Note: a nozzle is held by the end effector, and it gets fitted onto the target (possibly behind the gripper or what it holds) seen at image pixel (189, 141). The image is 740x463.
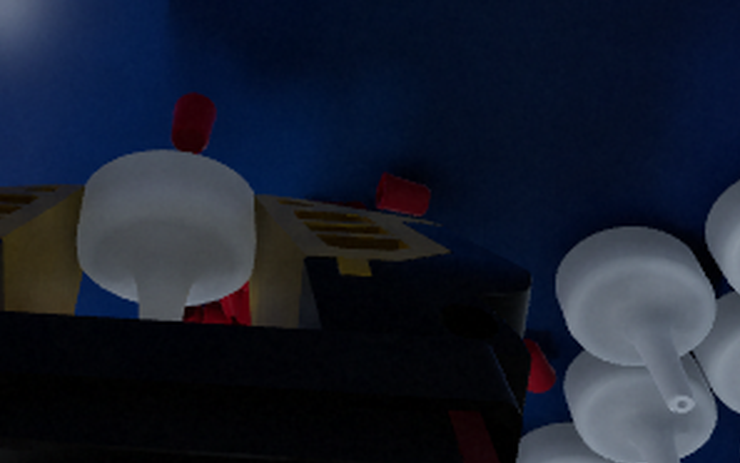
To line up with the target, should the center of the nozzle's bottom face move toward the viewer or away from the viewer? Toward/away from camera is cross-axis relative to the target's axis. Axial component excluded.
toward

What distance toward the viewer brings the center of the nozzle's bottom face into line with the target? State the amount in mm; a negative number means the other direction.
10

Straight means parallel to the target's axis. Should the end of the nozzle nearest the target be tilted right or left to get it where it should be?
right

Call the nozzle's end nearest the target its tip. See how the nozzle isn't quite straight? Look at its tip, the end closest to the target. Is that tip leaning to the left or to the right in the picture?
Left

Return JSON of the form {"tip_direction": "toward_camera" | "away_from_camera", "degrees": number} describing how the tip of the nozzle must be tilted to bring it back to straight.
{"tip_direction": "away_from_camera", "degrees": 16}

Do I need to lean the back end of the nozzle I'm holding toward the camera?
Yes.
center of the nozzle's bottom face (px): (169, 206)
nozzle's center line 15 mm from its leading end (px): (163, 279)
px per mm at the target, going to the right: 5.4
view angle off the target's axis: 34°
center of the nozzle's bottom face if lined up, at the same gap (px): (183, 164)
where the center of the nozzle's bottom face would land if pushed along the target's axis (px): (175, 181)
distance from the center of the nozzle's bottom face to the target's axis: 10 mm
